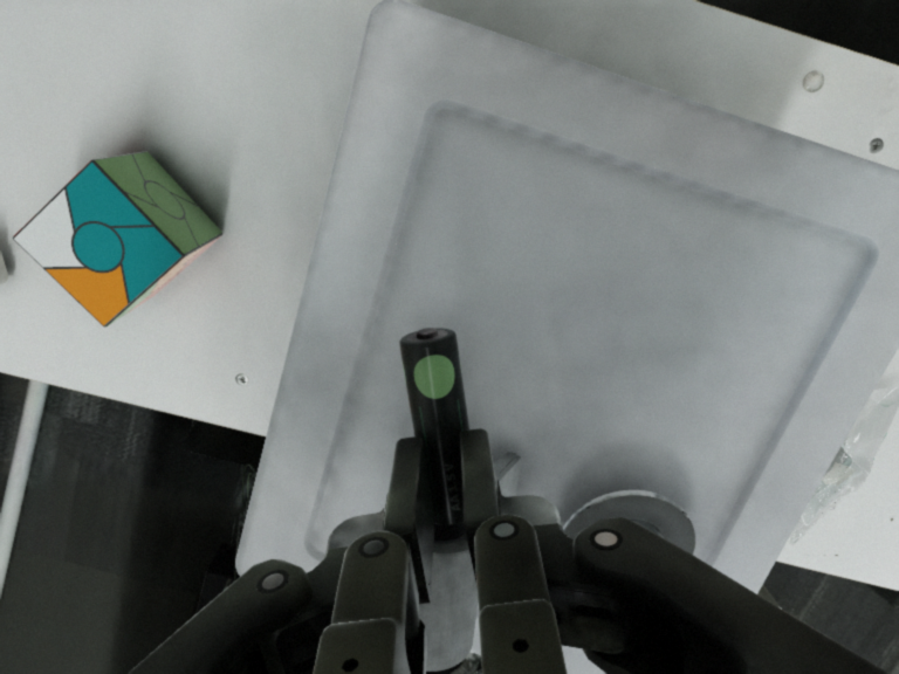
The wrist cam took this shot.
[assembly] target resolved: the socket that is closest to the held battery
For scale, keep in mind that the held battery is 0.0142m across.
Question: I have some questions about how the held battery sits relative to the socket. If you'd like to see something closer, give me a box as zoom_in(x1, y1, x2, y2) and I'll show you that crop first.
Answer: zoom_in(330, 310, 610, 590)
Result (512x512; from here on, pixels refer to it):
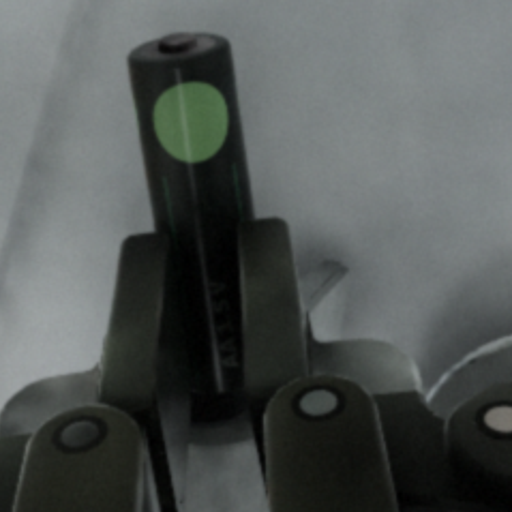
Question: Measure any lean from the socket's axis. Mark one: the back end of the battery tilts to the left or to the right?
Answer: left
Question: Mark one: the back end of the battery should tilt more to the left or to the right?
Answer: right
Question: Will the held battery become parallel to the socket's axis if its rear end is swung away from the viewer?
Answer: No
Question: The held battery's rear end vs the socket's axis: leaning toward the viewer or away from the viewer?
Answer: Away
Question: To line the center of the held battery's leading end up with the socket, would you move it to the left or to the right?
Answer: Left
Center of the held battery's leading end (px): [227, 371]
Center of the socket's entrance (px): [201, 389]
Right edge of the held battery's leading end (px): [276, 366]
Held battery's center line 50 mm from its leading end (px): [177, 42]
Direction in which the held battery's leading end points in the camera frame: [0.14, 0.95, 0.27]
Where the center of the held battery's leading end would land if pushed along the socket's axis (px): [225, 390]
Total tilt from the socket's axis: 14°
